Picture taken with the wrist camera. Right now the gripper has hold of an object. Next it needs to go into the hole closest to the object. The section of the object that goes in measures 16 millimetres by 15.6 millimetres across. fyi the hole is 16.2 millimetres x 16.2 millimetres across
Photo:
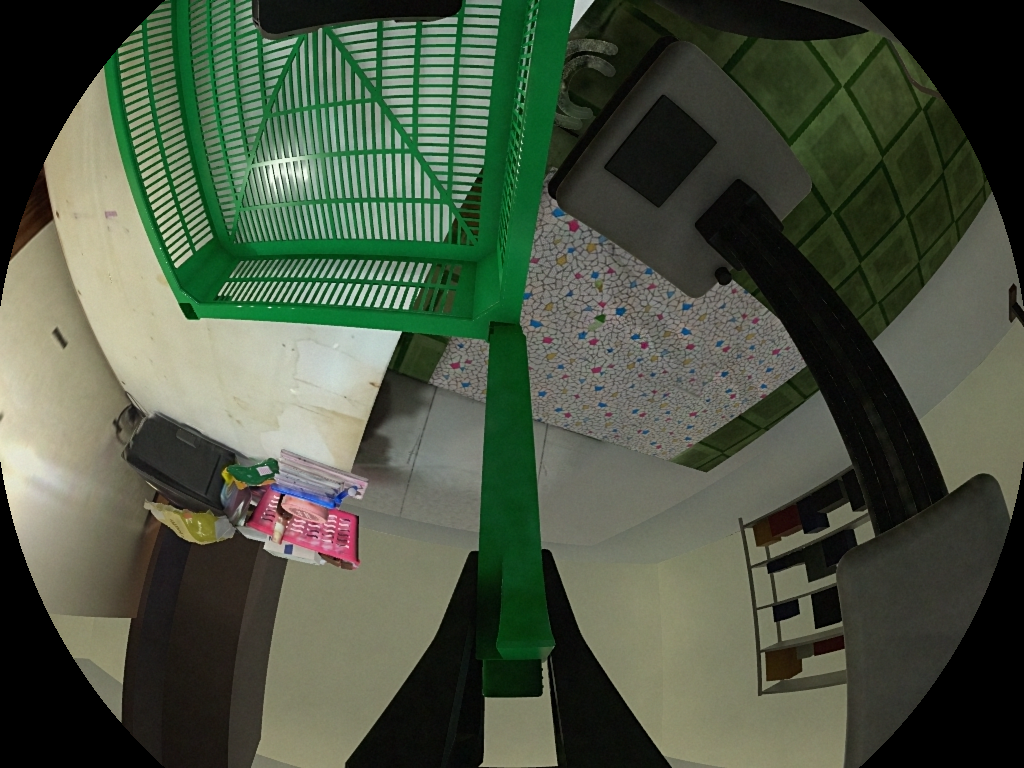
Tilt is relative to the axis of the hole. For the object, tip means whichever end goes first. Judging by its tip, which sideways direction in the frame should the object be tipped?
Right
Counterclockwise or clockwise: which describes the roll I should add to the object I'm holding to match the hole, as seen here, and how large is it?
Clockwise, 8°.
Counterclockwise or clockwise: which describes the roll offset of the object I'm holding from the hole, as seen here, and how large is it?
Counterclockwise, 8°.
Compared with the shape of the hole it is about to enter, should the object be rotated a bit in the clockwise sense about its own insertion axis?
Yes
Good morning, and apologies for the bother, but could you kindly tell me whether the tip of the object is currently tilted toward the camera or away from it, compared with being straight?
Away
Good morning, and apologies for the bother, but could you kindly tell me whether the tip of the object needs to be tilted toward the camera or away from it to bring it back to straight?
Toward
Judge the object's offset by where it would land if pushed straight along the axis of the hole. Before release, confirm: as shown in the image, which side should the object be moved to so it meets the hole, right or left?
Left
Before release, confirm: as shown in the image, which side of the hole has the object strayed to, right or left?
Right
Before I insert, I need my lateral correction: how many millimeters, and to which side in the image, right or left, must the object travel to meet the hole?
3.9 mm, left
